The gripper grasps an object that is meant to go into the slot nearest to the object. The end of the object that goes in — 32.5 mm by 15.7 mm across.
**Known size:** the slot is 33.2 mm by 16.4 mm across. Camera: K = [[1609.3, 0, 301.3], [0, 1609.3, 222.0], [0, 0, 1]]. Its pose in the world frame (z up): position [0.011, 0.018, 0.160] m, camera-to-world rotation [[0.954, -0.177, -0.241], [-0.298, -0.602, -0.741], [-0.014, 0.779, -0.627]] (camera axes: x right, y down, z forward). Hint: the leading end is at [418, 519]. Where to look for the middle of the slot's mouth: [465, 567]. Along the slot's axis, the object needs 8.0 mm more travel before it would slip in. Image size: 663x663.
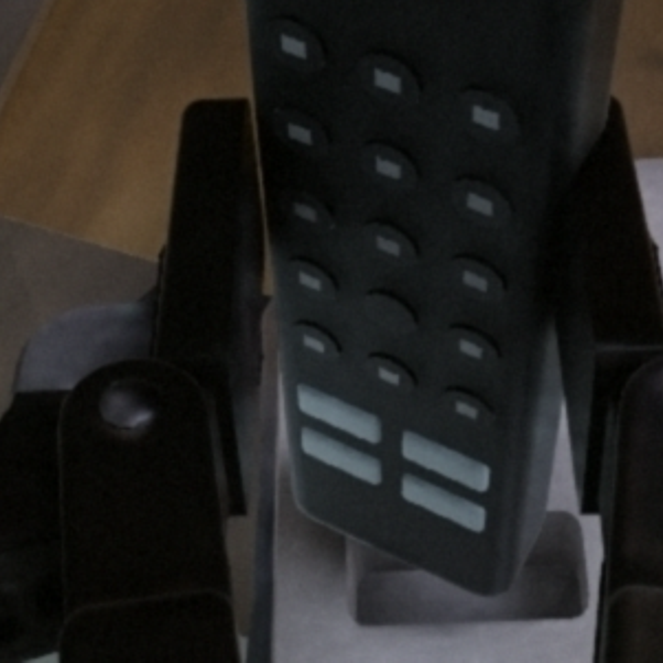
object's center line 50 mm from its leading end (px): [425, 306]
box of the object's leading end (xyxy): [298, 435, 539, 610]
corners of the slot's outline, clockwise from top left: [346, 519], [579, 509], [592, 617], [347, 627]
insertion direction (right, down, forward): [0.11, 0.62, 0.77]
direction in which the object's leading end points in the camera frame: [0.04, 0.62, 0.78]
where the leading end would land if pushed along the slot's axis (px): [421, 547]
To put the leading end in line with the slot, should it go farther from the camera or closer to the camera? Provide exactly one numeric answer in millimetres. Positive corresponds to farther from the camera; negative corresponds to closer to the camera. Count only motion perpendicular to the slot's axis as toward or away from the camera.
-3.6
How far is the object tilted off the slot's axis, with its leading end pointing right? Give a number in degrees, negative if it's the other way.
-4
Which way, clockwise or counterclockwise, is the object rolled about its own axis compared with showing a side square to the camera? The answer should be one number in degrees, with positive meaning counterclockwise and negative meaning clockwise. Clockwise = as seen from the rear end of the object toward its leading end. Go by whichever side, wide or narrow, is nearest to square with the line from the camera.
-24
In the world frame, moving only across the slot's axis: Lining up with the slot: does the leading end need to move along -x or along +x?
+x
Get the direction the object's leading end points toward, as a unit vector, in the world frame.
[-0.26, -0.97, 0.00]
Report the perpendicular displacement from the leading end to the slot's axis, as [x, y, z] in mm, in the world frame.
[5.9, -1.2, 3.4]
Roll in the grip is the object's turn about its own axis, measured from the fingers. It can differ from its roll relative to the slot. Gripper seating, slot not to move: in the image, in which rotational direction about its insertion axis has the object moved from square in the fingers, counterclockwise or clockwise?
Clockwise
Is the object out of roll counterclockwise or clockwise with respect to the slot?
clockwise
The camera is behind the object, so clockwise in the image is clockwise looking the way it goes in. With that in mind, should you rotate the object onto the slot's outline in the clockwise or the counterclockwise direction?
Rotate it in the counterclockwise direction.
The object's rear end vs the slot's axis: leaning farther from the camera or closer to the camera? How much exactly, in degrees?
0°
